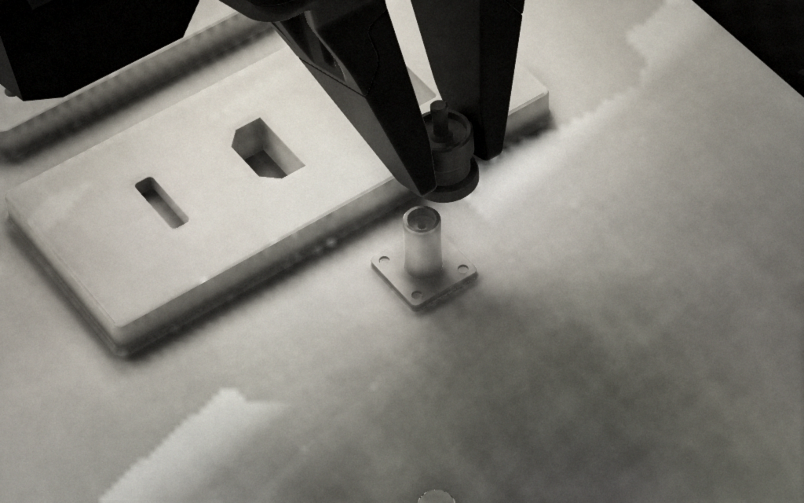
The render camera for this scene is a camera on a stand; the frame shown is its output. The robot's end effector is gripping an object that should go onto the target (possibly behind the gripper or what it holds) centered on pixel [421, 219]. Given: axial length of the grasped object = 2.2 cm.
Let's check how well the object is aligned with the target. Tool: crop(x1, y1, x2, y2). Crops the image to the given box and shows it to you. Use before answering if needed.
crop(340, 60, 530, 250)
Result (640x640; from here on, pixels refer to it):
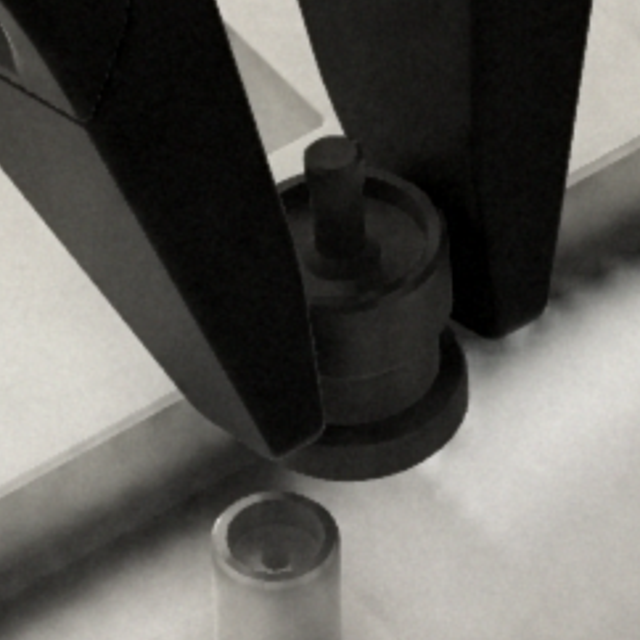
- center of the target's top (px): (274, 536)
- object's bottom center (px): (354, 405)
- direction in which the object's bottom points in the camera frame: [0.07, 0.69, 0.72]
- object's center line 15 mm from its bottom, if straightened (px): (349, 245)
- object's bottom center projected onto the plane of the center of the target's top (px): (355, 431)

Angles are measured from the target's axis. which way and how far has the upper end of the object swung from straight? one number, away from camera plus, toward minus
+3.3°

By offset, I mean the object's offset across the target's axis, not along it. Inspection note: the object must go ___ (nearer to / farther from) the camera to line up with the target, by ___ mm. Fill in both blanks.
Nearer to, 8.7 mm

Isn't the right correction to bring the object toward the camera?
Yes

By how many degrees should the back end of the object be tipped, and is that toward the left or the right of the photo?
2.3°, toward the right.

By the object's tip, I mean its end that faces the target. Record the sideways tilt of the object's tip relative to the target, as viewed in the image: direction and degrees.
Right, 2.3°

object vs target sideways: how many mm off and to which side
5.4 mm, right

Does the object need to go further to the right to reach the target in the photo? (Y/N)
N
